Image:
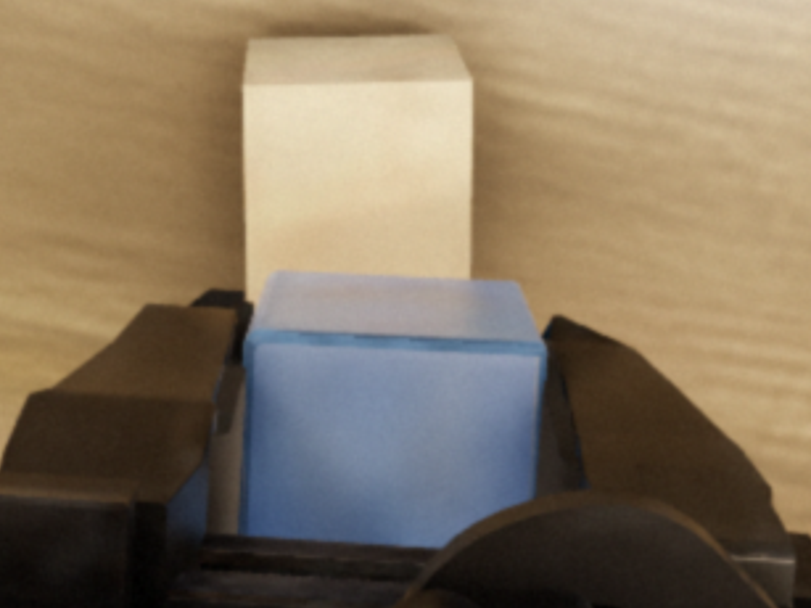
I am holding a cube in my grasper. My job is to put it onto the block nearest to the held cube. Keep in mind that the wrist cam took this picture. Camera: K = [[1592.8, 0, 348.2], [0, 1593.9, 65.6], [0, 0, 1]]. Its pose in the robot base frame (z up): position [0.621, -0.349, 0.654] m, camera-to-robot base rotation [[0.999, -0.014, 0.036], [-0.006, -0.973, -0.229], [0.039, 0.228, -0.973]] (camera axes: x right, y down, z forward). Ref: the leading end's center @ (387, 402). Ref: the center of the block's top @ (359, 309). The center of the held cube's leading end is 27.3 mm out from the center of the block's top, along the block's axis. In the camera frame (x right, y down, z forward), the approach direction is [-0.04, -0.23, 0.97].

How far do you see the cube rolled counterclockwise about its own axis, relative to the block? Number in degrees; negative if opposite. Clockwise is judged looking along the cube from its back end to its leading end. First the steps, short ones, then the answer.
Across its leading end, its midline runs from (259, 396) to (514, 408)
Matched to the block, that would run from (259, 402) to (514, 402)
So it's rolled about 3° clockwise
=> -3
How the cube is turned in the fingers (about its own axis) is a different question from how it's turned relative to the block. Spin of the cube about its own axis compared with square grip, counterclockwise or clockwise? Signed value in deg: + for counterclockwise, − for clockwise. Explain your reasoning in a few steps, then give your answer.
Across its leading end, its midline runs from (259, 396) to (514, 408)
Square in the fingers, that would run from (259, 394) to (514, 410)
So it's rolled about 1° counterclockwise
=> 1
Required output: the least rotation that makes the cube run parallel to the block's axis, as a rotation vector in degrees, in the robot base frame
[9, 3, 0]
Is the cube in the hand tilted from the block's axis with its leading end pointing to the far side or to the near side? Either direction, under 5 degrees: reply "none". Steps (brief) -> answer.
If it were straight, the cube would be seen about 25° from end-on
It's seen about 16° from end-on
Its back end leans 25 - 16 = 9° to the near side, so its leading end points to the far side
=> Far side
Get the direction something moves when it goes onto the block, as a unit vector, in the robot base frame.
[0.00, 0.00, -1.00]
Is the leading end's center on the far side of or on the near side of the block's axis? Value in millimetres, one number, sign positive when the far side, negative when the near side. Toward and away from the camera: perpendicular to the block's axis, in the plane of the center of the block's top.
0.7
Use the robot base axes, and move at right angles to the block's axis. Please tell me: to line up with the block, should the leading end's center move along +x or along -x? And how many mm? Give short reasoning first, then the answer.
Move right ≈ -1.9 mm, along [0.99, 0.12, 0.00]
Move to the far side ≈ -0.7 mm, along [0.12, -0.99, 0.00]
x: -1.9 × 0.99 + -0.7 × 0.12 = -2.0 mm
=> -x, 2.0 mm
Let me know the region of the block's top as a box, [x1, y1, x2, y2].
[240, 80, 474, 524]
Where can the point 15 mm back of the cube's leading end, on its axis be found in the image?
(387, 442)
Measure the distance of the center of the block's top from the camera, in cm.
21.2 cm
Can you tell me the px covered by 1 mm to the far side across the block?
7.1
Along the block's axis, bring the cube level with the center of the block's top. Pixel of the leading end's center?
(374, 312)
